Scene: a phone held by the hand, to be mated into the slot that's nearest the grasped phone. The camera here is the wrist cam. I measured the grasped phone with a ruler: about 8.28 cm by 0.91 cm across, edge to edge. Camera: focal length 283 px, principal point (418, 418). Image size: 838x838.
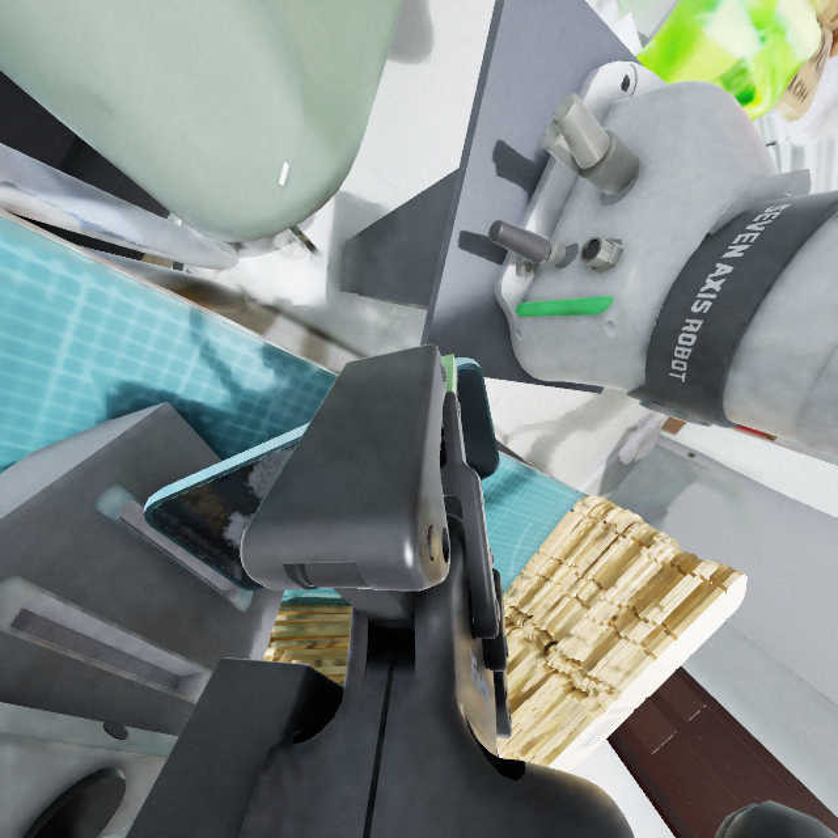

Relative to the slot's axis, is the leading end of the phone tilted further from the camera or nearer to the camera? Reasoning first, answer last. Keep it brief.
If it were straight, the phone would be seen about 44° from end-on
It's seen about 54° from end-on
Its back end leans 54 - 44 = 10° further from the camera, so its leading end points nearer to the camera
Answer: nearer
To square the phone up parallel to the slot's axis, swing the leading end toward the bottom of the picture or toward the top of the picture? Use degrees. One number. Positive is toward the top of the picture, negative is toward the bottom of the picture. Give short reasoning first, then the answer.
Leading end at (201, 554)
50 mm back along its center line: (294, 509)
If it were straight, that would be at (290, 529)
The difference has a component of 19.0 px toward the top of the picture
At about 2.04 px/mm, that's 19.0 / 2.04 = 9.3 mm
Its back end leans asin(9.3 / 50) = 11° that way, so its leading end points toward the bottom of the picture
Answer: 11
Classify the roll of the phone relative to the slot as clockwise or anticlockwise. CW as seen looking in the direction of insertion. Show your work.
Across its leading end, its midline runs from (142, 513) to (245, 585)
Matched to the slot, that would run from (144, 511) to (244, 587)
So it's rolled about 2° anticlockwise
Answer: anticlockwise
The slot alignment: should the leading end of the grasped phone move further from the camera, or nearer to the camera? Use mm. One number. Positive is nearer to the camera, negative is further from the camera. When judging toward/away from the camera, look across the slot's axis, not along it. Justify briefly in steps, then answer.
Leading end at (201, 554), slot at (190, 557)
Gap along the axis ≈ 10.3 mm
Pushed straight in, it lands at (183, 559)
Its miss has a component of 7.2 px nearer to the camera
Scale that way ≈ 1.92 px/mm
Offset = 7.2 / 1.92 = 3.8 mm
Answer: -3.8
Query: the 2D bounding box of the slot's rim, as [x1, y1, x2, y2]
[112, 498, 244, 604]
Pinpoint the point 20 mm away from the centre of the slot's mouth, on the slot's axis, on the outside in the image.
(224, 548)
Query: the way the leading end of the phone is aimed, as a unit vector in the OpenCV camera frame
[-0.90, 0.42, -0.10]
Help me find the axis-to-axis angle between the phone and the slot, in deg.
14 deg
